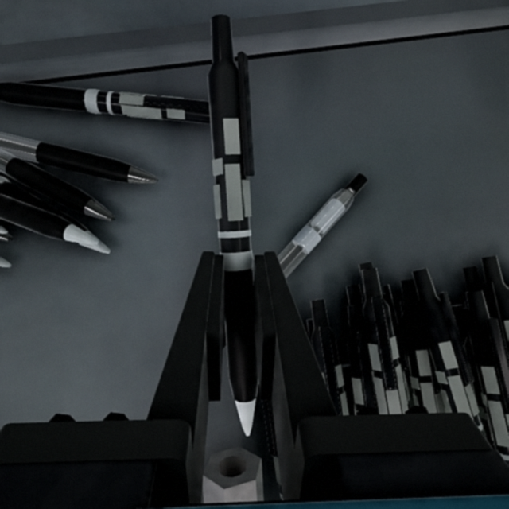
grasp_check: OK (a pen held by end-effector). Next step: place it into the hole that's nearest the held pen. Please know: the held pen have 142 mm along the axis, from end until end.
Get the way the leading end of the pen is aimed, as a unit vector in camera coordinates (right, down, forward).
[0.06, 0.99, 0.12]

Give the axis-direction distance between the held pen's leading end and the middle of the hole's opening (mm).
17.2 mm

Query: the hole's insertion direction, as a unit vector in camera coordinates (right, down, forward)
[0.05, 0.99, 0.12]

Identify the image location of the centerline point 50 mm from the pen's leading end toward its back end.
(239, 302)

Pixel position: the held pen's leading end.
(247, 434)

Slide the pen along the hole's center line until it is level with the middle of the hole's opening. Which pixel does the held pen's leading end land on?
(250, 477)

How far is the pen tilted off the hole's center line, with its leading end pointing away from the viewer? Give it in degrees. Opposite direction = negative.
0

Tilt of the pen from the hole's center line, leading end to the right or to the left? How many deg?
right, 1 deg

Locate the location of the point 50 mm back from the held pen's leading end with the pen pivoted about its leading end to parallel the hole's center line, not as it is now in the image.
(240, 301)

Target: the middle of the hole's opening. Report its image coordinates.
(232, 466)

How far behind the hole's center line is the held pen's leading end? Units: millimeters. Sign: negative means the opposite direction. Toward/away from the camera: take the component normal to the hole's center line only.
-7.2

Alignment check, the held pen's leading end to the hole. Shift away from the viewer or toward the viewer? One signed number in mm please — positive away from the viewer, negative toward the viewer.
7.2
